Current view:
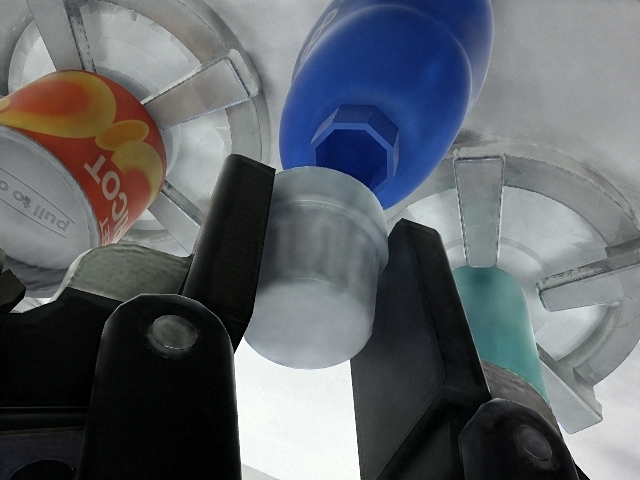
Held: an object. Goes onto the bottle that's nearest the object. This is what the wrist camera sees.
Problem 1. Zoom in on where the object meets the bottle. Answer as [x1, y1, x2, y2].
[200, 0, 570, 370]
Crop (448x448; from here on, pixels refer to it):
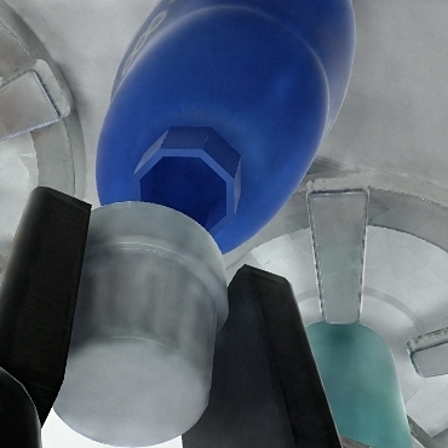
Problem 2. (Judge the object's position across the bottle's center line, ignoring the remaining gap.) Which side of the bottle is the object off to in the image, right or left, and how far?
Left, 2 mm
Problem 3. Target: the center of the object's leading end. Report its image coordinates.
[136, 275]
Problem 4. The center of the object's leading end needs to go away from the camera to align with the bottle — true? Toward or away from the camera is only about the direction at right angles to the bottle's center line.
yes
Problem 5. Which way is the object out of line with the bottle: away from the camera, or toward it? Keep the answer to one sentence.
It is out of line toward the camera.
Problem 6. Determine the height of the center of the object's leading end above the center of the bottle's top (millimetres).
36
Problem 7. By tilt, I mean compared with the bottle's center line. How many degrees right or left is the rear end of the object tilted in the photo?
11° right.
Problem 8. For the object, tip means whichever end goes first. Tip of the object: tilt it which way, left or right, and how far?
11° to the right
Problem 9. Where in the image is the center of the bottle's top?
[182, 197]
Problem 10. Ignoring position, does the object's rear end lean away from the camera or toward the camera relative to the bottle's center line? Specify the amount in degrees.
3 deg away
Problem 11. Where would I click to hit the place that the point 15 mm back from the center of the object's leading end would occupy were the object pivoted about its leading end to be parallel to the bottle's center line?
[110, 335]
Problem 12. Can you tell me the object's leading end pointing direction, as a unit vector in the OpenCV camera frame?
[0.04, -0.61, 0.79]
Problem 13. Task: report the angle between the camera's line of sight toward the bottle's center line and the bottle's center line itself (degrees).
26
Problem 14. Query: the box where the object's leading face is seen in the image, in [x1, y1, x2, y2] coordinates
[48, 199, 226, 342]
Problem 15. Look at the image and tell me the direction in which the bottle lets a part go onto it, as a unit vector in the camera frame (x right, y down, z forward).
[0.21, -0.51, 0.84]
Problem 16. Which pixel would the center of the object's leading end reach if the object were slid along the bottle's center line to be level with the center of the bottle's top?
[180, 175]
